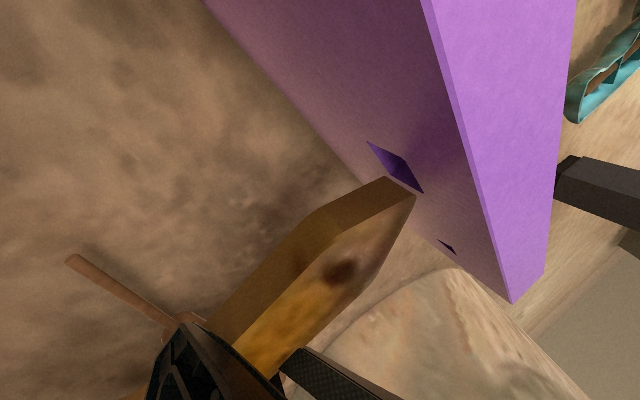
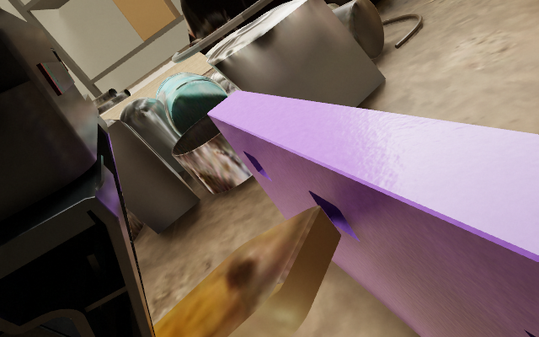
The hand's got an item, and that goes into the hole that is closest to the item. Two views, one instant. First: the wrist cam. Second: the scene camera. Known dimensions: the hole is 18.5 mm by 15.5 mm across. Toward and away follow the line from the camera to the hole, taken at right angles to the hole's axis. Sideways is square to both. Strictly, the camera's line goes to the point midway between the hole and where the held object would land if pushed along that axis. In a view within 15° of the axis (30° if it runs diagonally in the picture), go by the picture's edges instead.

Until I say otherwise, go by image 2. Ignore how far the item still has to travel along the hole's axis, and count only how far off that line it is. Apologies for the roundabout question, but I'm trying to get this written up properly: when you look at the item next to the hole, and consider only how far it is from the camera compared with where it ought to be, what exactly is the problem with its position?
It's too close to the camera
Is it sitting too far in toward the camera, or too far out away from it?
Too far in toward the camera
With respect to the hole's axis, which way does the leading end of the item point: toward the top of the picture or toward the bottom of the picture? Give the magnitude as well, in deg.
2° up
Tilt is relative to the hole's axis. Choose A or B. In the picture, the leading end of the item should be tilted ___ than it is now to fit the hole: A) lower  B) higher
A
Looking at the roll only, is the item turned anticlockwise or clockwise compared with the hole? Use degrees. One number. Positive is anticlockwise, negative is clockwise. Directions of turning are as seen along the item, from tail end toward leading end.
+1
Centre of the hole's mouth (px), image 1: (395, 168)
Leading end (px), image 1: (401, 185)
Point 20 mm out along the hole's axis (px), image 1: (350, 217)
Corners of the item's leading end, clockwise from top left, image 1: (384, 173), (415, 193), (420, 199), (389, 179)
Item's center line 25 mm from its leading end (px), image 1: (343, 245)
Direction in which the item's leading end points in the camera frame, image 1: [0.68, -0.73, -0.08]
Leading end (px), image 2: (329, 218)
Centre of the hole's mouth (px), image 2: (332, 214)
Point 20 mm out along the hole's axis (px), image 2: (286, 256)
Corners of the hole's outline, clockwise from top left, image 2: (307, 189), (338, 207), (360, 242), (327, 219)
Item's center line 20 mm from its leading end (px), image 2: (282, 264)
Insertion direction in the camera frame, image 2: [0.76, -0.63, 0.16]
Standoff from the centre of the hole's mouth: 2.6 mm
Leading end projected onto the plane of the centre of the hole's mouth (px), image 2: (336, 213)
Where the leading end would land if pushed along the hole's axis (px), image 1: (407, 179)
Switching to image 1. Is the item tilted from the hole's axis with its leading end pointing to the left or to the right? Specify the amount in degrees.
2° right
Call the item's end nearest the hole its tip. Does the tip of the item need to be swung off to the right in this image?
No.
